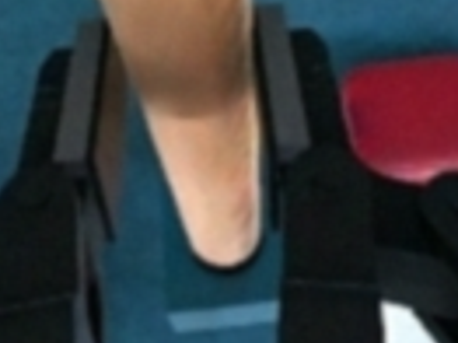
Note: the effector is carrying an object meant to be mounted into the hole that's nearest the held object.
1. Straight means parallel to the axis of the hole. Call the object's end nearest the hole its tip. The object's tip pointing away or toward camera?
away
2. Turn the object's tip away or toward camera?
toward
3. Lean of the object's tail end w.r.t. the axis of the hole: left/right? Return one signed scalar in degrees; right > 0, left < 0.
0.3
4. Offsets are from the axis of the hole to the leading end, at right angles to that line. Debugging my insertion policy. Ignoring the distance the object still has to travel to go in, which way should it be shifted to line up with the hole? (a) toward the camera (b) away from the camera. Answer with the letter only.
b
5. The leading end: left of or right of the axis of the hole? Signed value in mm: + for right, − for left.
0.1
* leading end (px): (224, 228)
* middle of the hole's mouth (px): (225, 236)
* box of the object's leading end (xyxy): [188, 193, 259, 266]
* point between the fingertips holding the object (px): (185, 68)
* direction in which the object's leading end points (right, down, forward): [0.09, 0.52, 0.85]
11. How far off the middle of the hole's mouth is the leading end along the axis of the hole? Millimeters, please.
Unclear at this size: probably 0 to 26 mm. A closer look would settle it.
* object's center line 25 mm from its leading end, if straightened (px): (217, 200)
